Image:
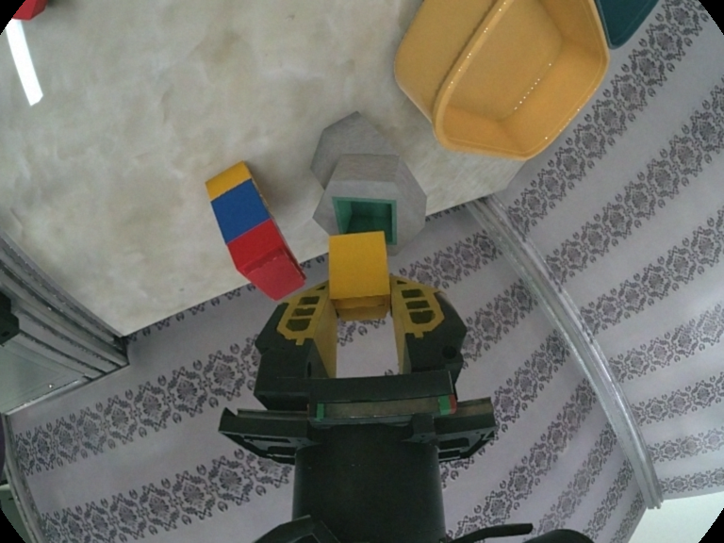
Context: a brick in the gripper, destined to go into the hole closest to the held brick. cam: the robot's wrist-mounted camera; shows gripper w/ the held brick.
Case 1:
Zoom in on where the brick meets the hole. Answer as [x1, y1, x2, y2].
[260, 160, 440, 340]
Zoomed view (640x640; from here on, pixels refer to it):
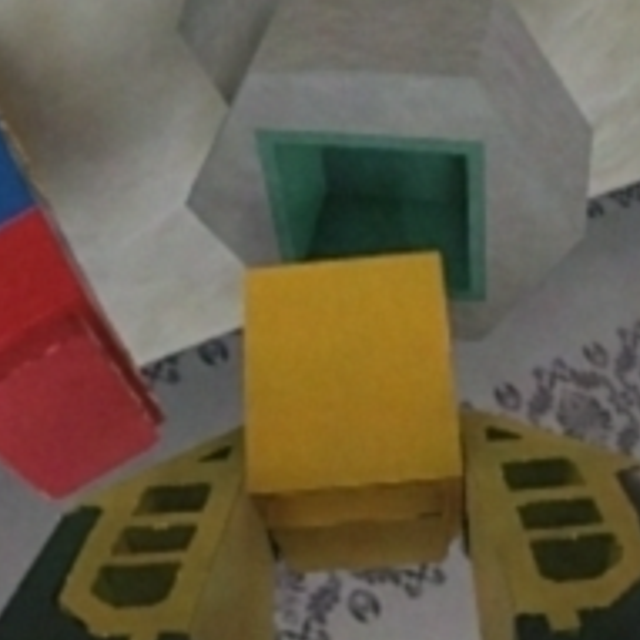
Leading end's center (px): (349, 308)
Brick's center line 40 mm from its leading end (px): (363, 529)
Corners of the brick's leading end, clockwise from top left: (243, 269), (439, 251), (441, 342), (272, 356)
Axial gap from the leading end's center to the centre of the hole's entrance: 24.4 mm
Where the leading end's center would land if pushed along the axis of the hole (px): (376, 212)
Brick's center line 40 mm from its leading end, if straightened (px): (294, 504)
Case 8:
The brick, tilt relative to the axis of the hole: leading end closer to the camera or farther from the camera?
Closer
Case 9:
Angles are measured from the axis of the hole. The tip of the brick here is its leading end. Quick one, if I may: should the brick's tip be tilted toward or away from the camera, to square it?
Away
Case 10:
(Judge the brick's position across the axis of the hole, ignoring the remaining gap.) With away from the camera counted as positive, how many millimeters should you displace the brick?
1.8 mm
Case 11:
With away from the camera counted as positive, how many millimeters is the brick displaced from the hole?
-1.8 mm
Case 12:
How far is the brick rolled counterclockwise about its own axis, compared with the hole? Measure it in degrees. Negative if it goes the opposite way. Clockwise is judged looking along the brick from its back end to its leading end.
-1.9
